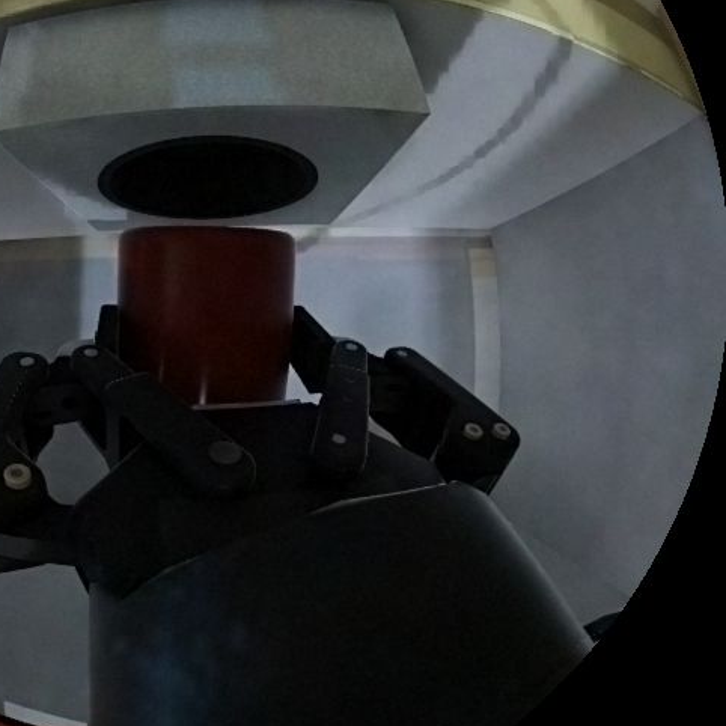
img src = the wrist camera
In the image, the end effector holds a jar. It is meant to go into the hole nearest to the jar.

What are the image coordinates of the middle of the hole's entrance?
(208, 187)
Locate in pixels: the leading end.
(207, 230)
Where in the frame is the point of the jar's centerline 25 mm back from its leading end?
(205, 292)
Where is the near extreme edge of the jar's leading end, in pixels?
(205, 225)
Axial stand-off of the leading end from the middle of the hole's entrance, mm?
11.7 mm
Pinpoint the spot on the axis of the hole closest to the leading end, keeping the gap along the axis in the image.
(209, 218)
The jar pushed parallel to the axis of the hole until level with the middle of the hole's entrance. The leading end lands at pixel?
(206, 203)
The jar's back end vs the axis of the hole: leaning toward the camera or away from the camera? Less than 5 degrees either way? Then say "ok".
Away
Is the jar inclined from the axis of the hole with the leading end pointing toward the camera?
Yes
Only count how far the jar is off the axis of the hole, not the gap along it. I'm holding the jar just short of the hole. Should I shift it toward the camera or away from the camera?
I should shift it toward the camera.
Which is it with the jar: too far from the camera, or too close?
Too far from the camera, 17.3 mm.
